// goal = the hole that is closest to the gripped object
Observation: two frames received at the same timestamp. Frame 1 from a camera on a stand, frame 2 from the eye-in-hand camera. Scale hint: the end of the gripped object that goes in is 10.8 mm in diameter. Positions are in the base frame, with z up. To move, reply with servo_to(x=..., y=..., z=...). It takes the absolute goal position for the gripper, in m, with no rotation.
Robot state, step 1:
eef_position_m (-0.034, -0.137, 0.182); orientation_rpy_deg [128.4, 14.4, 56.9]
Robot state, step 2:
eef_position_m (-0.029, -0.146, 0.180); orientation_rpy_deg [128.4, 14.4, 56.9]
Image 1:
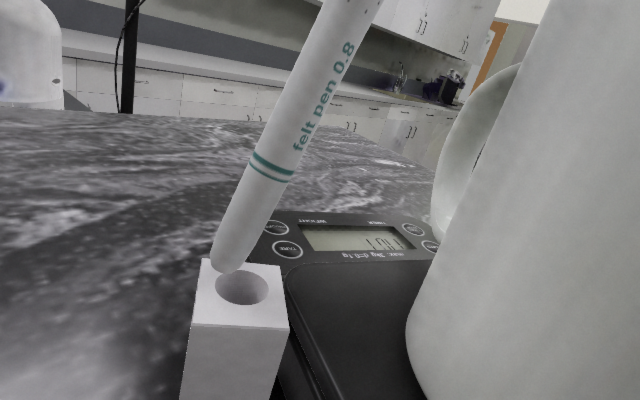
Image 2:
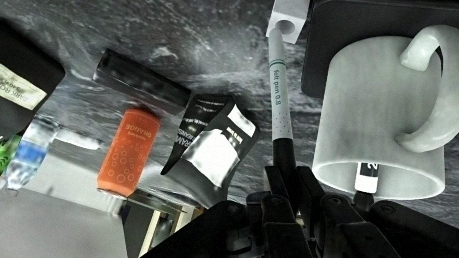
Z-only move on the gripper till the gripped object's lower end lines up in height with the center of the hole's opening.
servo_to(x=-0.029, y=-0.146, z=0.175)
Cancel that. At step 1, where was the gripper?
(-0.034, -0.137, 0.182)
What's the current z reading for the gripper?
0.180
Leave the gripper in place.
servo_to(x=-0.029, y=-0.146, z=0.180)
